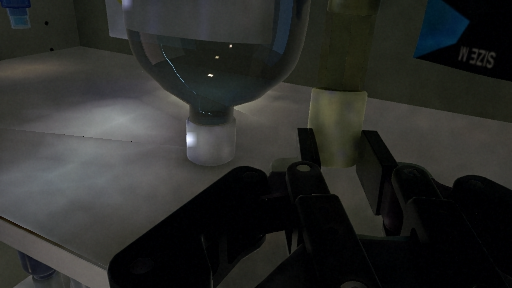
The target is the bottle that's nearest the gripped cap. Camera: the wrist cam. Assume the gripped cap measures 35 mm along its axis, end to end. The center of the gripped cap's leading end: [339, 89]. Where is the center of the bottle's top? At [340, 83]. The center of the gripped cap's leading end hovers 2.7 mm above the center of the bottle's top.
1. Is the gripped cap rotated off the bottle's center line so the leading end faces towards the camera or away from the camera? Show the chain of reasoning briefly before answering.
Leading end at [339, 89]
30 mm back along its center line: [332, 152]
If it were straight, that would be at [330, 148]
The difference has a component of 5.1 px towards the camera
At about 0.88 px/mm, that's 5.1 / 0.88 = 5.8 mm
Its rear end leans asin(5.8 / 30) = 11° that way, so its leading end points away from the camera
Answer: away
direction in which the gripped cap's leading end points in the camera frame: [0.05, -0.97, -0.24]
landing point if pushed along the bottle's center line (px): [340, 83]
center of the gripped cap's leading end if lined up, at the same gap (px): [339, 89]
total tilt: 12 degrees
